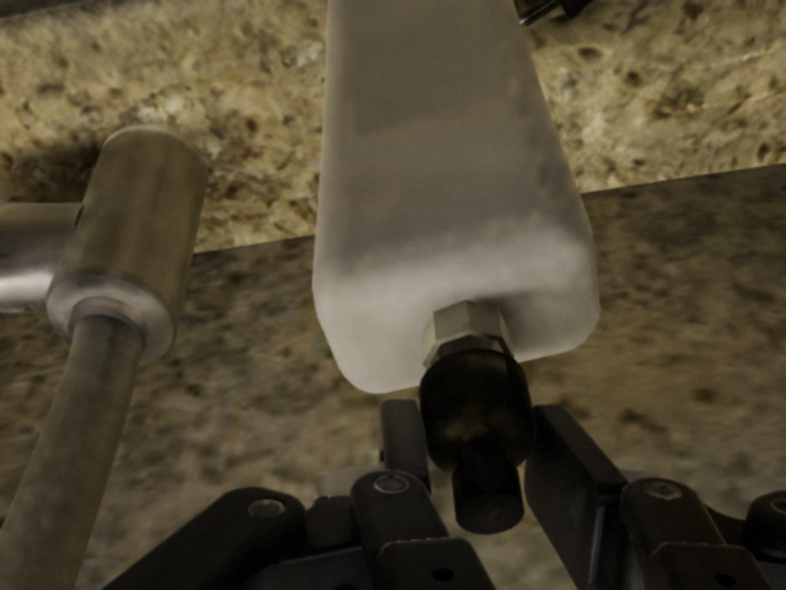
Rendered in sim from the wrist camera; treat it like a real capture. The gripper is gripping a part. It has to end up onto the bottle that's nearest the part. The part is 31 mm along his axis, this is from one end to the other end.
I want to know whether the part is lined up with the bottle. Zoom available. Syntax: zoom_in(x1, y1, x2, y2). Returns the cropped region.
zoom_in(300, 230, 640, 570)
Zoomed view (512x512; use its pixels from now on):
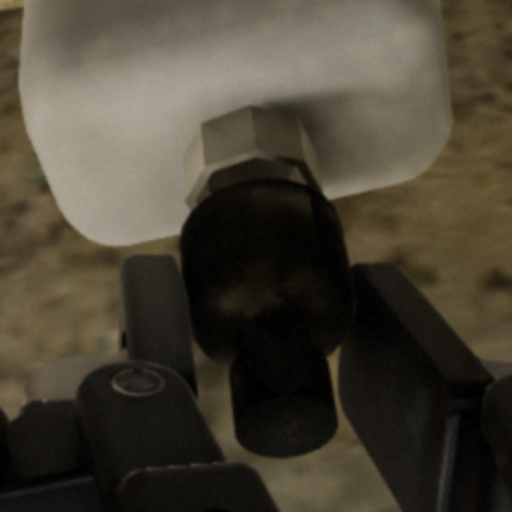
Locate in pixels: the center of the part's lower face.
[260, 237]
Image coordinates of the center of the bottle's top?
[254, 197]
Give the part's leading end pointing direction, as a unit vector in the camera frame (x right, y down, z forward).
[-0.04, -0.71, 0.70]
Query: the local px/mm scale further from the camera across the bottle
4.6
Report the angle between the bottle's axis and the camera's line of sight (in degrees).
48.4°
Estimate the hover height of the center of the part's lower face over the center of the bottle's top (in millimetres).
5.8 mm
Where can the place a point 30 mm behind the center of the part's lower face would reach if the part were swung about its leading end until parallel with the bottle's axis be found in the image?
[284, 423]
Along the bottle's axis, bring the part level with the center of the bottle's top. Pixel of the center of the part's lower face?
[256, 206]
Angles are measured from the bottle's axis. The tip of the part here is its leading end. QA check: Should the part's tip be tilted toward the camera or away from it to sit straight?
The tip should be tilted 2.0° away from the camera.
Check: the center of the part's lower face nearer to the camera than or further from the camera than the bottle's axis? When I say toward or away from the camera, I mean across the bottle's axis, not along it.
further
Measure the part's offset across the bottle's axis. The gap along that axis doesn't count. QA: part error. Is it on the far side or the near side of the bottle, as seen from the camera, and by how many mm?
Far side, 1.9 mm
